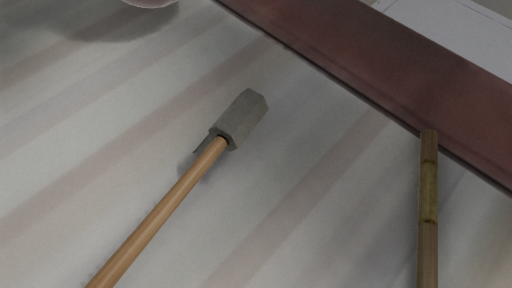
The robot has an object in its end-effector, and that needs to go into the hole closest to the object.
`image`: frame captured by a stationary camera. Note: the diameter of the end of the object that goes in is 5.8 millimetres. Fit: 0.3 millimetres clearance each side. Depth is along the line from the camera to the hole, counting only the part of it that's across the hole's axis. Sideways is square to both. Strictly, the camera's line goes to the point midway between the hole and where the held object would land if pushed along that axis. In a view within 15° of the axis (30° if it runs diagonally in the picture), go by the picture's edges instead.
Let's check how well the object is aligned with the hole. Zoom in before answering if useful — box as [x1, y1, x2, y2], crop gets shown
[170, 100, 270, 200]
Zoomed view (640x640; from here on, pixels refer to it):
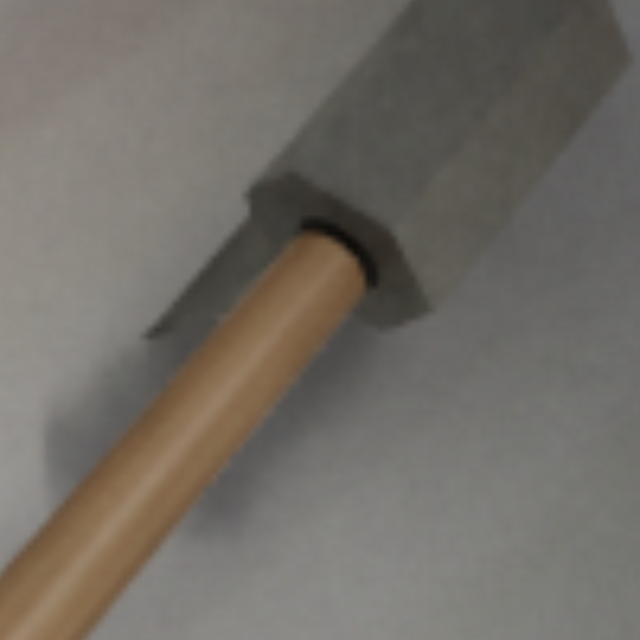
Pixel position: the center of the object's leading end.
(333, 261)
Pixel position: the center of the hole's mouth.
(338, 254)
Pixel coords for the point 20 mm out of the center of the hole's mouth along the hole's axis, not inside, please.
(151, 482)
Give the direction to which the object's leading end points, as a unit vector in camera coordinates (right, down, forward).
[0.51, -0.67, 0.54]
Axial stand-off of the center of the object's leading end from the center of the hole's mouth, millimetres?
1.4 mm
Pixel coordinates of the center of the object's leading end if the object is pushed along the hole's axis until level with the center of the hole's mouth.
(345, 246)
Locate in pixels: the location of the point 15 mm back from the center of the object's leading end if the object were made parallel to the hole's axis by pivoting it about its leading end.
(193, 432)
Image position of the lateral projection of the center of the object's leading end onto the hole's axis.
(326, 269)
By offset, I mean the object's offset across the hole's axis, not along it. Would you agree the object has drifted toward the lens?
Yes
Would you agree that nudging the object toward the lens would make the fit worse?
Yes
